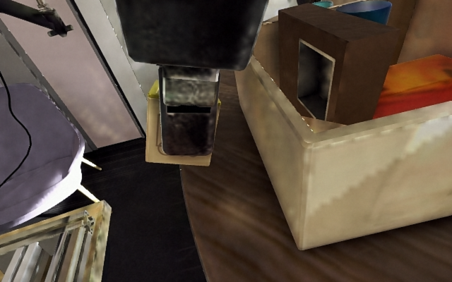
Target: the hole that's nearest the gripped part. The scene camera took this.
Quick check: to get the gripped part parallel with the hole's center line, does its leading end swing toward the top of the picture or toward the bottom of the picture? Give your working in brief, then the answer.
Leading end at (211, 124)
20 mm back along its center line: (169, 120)
If it were straight, that would be at (172, 134)
The difference has a component of 14.4 px toward the top of the picture
At about 2.08 px/mm, that's 14.4 / 2.08 = 6.9 mm
Its rear end leans asin(6.9 / 20) = 20° that way, so its leading end points toward the bottom of the picture
So: up
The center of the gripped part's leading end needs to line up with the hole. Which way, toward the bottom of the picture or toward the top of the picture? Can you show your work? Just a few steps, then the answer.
Leading end at (211, 124), hole at (311, 83)
Gap along the axis ≈ 55.8 mm
Pushed straight in, it lands at (320, 98)
Its miss has a component of 16.5 px toward the bottom of the picture
Scale that way ≈ 1.98 px/mm
Offset = 16.5 / 1.98 = 8.3 mm
So: up
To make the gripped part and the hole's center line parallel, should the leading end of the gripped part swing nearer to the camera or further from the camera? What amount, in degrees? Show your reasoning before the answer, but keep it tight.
If it were straight, the gripped part would be seen about 92° from end-on
It's seen about 81° from end-on
Its rear end leans 92 - 81 = 11° nearer to the camera, so its leading end points further from the camera
So: nearer, 11°
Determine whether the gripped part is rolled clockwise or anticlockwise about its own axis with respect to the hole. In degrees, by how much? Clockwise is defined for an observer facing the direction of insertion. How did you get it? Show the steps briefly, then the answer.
Across its leading end, its midline runs from (206, 152) to (216, 94)
Matched to the hole, that would run from (206, 148) to (217, 96)
So it's rolled about 12° anticlockwise
So: anticlockwise, 12°
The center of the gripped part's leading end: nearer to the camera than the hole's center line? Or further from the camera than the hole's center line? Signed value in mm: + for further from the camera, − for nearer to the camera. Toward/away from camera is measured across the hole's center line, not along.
-6.5
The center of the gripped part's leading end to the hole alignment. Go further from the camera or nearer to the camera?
further
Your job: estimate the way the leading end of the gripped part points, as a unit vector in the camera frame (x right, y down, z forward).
[0.97, 0.09, 0.24]
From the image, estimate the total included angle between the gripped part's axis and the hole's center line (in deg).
23°
